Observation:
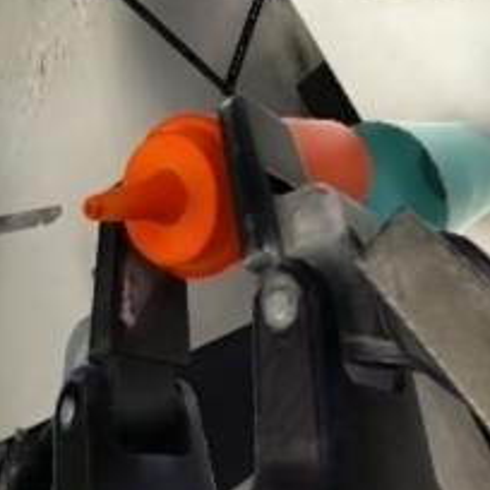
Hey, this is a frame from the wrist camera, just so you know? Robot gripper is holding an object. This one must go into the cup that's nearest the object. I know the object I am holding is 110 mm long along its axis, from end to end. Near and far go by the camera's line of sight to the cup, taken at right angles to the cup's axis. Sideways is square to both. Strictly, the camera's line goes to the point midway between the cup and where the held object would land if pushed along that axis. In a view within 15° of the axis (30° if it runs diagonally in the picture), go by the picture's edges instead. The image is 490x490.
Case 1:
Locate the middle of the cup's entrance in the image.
(380,189)
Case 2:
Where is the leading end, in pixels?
(326,167)
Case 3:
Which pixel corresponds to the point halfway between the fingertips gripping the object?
(194,155)
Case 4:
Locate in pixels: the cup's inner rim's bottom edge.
(403,260)
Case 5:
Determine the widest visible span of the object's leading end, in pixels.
98
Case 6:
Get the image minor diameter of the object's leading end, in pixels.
86
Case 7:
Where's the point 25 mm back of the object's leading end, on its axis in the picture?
(297,172)
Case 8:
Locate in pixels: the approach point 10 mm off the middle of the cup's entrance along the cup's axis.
(364,194)
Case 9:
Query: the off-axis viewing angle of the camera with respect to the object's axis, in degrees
22
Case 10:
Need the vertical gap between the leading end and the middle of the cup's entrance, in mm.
7.0
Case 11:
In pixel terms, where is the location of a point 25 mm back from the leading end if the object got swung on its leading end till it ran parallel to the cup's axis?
(280,176)
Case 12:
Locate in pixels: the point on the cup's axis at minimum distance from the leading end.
(369,192)
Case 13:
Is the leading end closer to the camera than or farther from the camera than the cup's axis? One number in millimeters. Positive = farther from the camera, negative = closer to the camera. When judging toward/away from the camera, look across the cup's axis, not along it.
+14.6
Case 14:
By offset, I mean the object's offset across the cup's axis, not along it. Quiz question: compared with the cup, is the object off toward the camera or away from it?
Away from it
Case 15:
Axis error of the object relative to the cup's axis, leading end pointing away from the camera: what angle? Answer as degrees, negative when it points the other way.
+16
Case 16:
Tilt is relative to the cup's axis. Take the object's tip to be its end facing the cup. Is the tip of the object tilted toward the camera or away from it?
away
